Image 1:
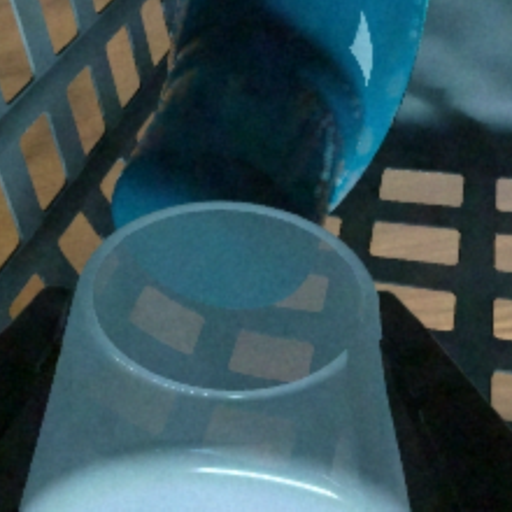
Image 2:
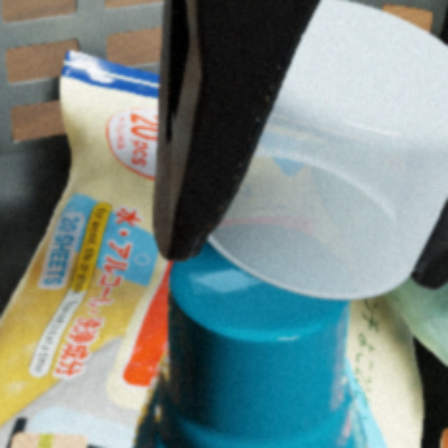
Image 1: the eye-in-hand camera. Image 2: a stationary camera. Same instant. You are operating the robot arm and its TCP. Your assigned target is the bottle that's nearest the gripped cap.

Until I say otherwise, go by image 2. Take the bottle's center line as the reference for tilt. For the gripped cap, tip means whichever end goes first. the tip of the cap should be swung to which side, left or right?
right

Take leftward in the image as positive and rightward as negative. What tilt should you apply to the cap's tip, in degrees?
-14°

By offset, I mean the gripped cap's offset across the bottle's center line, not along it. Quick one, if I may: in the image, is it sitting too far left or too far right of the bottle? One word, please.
right

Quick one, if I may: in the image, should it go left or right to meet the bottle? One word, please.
left

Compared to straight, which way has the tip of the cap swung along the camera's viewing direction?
Toward the camera

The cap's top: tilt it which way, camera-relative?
Toward the camera.

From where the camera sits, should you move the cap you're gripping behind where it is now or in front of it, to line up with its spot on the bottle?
In front

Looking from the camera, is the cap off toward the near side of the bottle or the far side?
Far side
